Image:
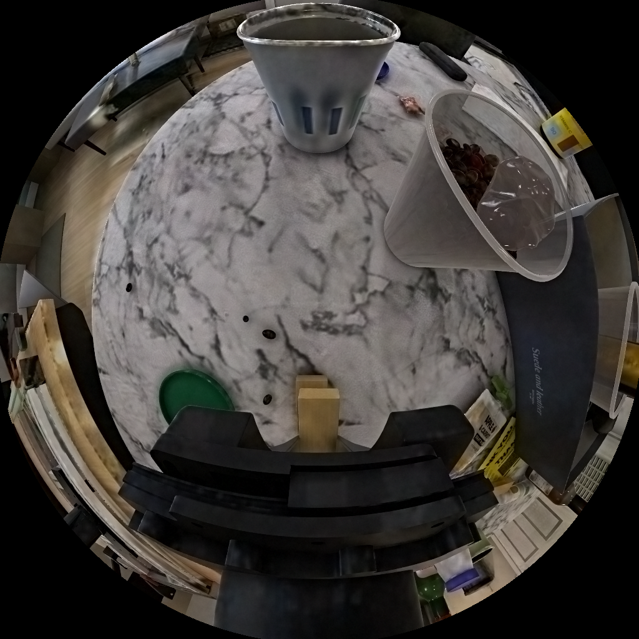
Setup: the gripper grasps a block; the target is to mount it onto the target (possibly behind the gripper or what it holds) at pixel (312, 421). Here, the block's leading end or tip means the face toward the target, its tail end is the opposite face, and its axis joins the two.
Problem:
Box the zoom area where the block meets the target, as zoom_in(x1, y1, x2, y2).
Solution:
zoom_in(210, 330, 380, 500)
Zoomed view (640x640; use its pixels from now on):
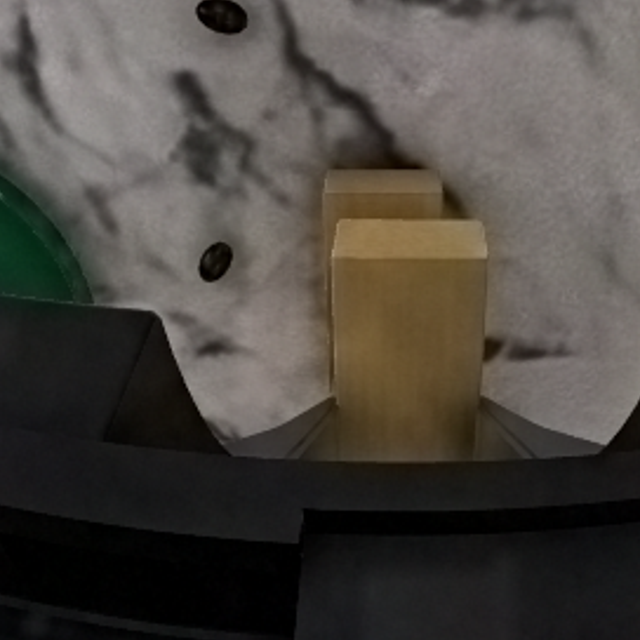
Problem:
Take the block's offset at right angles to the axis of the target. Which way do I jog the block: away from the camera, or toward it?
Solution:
away
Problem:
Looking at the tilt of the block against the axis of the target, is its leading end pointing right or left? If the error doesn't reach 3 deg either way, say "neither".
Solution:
neither
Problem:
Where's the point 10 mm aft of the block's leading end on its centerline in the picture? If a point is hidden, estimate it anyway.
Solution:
[407, 419]
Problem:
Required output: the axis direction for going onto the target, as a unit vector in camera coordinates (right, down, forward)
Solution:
[-0.02, -0.09, 1.00]
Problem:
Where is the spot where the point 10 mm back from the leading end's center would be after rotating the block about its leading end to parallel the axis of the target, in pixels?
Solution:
[408, 417]
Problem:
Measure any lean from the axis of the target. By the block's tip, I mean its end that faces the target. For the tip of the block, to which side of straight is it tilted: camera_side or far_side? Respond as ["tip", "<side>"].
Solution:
["tip", "camera_side"]
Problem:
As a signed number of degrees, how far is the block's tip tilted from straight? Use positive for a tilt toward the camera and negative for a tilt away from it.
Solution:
+3°
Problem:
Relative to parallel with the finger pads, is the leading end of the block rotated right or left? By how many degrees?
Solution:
0 deg
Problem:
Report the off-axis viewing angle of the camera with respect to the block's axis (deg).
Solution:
37
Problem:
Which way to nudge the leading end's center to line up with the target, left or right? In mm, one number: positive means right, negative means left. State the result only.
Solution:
-4.7
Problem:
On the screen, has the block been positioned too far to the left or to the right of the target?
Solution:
It has been positioned too far to the right.
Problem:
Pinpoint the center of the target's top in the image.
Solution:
[384, 345]
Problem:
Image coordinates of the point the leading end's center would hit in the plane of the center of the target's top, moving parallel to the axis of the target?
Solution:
[406, 324]
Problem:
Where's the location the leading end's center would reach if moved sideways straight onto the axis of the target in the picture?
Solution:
[383, 410]
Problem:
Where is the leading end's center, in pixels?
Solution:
[407, 387]
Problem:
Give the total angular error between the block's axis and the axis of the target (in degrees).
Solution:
3
